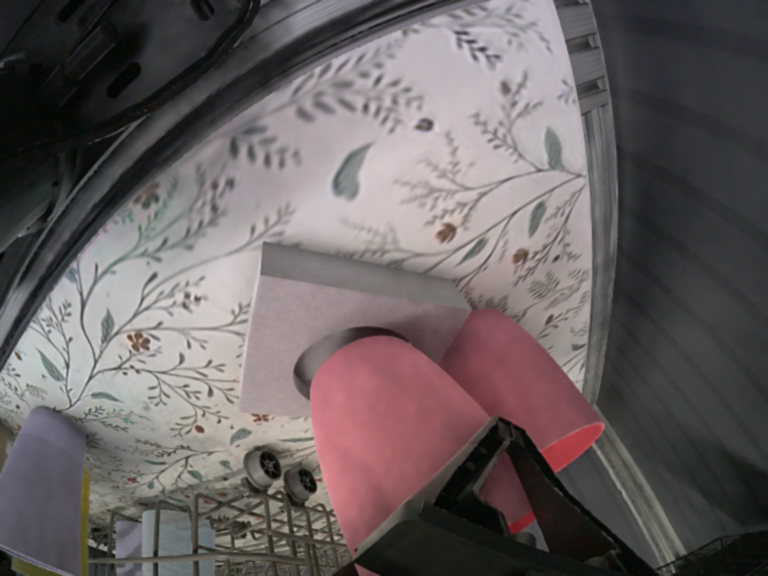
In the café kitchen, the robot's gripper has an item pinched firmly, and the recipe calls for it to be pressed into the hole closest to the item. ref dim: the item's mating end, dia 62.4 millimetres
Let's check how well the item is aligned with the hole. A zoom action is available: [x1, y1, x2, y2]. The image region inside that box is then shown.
[200, 220, 480, 500]
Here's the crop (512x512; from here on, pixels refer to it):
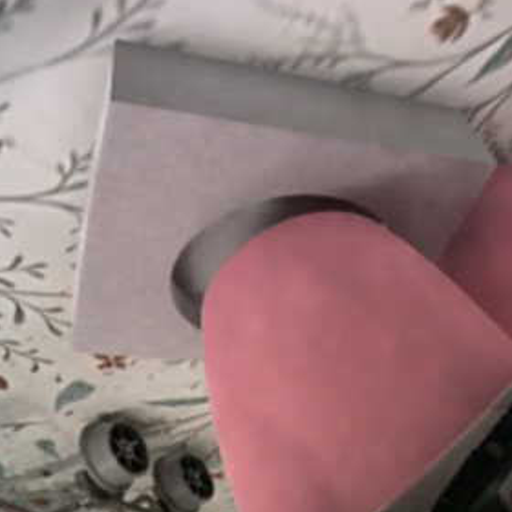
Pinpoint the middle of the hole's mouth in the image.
(284, 278)
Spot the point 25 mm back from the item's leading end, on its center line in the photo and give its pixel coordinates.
(334, 352)
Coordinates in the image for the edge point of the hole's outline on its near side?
(262, 199)
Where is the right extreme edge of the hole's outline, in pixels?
(393, 249)
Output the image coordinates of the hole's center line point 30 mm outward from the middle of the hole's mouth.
(307, 365)
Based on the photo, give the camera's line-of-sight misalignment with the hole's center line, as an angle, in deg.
52
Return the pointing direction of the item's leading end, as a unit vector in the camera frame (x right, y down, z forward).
[-0.41, -0.50, 0.77]
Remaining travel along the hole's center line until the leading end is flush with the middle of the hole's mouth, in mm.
5 mm
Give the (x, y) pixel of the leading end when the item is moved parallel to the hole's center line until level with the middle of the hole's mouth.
(295, 274)
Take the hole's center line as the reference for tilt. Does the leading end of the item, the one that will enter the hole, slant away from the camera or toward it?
away
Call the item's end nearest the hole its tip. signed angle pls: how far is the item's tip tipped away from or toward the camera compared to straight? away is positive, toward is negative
+3°
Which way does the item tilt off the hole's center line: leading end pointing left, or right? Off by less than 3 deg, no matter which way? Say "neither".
Left
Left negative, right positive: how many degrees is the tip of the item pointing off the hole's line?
-10°
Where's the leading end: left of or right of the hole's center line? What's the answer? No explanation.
Right
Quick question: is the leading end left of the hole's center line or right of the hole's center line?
Right
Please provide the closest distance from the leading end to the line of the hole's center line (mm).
3
